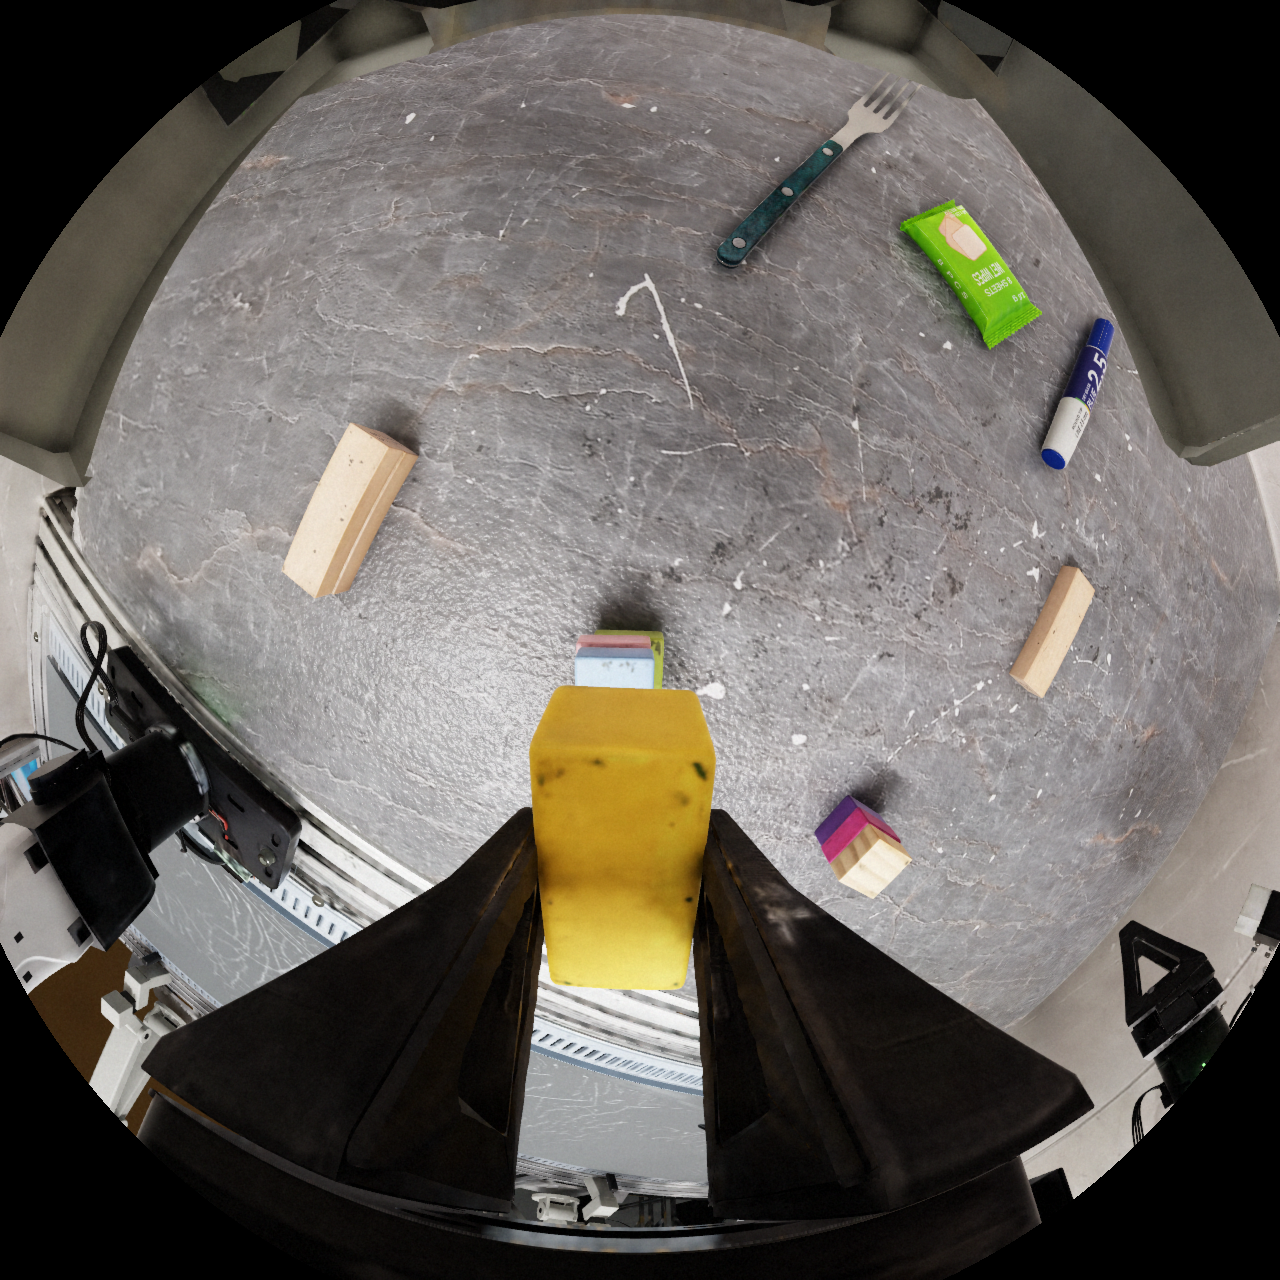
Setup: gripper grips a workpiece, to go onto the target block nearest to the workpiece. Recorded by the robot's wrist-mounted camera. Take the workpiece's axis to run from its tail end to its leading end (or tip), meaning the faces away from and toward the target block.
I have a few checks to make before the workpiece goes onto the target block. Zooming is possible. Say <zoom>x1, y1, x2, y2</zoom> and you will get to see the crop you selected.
<zoom>250, 400, 820, 970</zoom>
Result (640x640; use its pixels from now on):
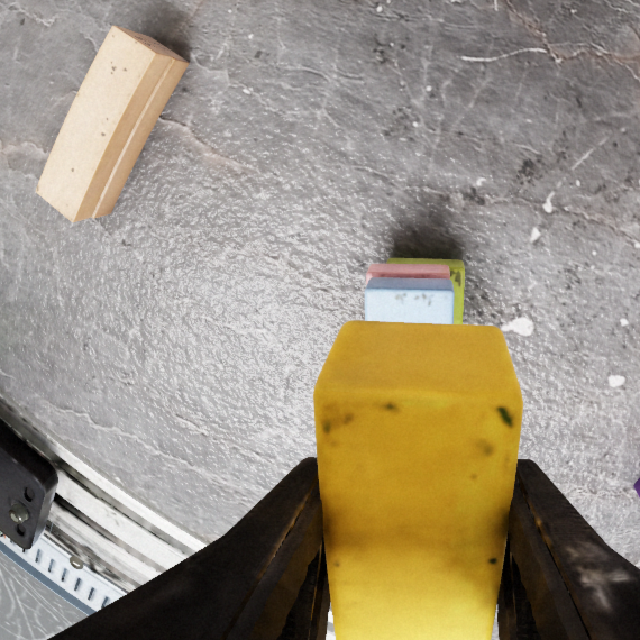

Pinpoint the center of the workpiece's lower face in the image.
(418, 458)

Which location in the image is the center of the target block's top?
(408, 376)

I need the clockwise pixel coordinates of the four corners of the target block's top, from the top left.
(363, 287), (454, 289), (448, 454), (367, 452)

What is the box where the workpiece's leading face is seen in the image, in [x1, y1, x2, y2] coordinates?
[343, 316, 502, 563]

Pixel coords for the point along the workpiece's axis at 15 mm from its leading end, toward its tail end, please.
(416, 504)

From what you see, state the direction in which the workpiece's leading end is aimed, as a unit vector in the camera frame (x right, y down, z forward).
[-0.01, -0.23, 0.97]

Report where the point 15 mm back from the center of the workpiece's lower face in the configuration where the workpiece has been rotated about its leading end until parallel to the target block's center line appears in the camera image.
(416, 504)

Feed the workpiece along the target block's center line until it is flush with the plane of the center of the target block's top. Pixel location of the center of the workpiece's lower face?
(423, 331)

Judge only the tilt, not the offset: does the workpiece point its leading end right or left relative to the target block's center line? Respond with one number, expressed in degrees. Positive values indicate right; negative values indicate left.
0

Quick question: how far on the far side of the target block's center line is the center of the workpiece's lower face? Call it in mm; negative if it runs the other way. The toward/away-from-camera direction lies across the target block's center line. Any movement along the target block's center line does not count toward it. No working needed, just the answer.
-16.5

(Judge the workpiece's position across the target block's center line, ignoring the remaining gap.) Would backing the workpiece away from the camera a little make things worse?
No

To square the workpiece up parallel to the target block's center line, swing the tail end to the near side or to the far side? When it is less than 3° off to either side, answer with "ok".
ok

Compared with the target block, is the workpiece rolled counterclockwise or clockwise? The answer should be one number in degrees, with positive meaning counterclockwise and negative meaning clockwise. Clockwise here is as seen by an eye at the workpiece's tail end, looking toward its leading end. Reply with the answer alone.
-1
